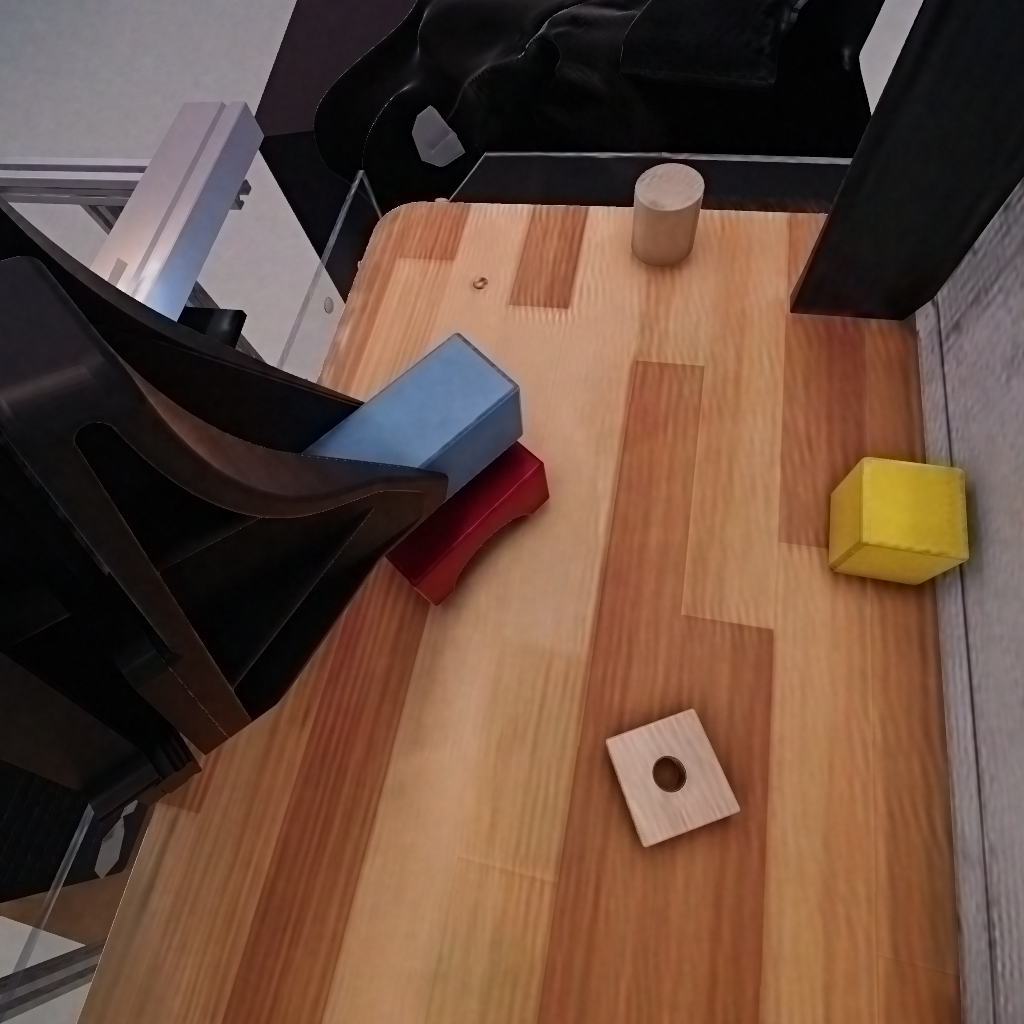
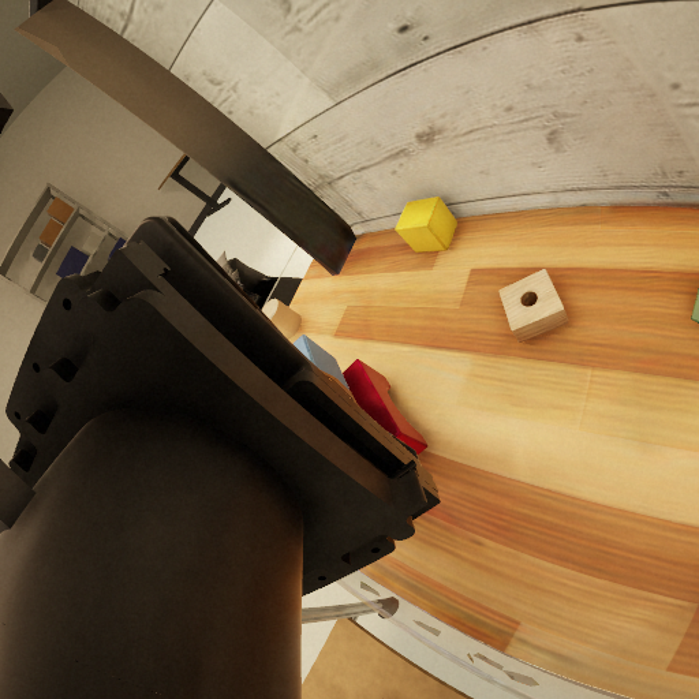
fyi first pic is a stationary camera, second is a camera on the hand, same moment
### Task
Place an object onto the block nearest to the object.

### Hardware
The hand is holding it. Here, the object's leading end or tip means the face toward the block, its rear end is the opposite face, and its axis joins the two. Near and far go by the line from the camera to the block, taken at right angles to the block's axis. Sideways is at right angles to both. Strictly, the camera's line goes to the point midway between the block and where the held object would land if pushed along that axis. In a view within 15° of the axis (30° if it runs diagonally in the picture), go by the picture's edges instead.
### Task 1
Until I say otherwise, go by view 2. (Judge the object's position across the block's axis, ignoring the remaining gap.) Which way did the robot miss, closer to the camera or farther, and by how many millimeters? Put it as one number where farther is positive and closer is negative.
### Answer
+3.4 mm

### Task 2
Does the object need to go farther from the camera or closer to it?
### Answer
Closer to the camera, by 3.4 mm.

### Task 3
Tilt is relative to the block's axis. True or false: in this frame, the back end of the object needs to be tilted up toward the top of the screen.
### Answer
False

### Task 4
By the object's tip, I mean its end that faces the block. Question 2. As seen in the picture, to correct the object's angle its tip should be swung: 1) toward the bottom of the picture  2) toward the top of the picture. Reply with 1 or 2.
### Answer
2

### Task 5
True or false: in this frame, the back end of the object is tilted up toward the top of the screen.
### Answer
True

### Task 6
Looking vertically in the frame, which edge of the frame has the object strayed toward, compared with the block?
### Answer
The bottom edge

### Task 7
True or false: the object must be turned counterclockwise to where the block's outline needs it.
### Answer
True

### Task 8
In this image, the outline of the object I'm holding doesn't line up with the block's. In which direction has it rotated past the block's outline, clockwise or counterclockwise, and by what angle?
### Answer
Clockwise, 2°.
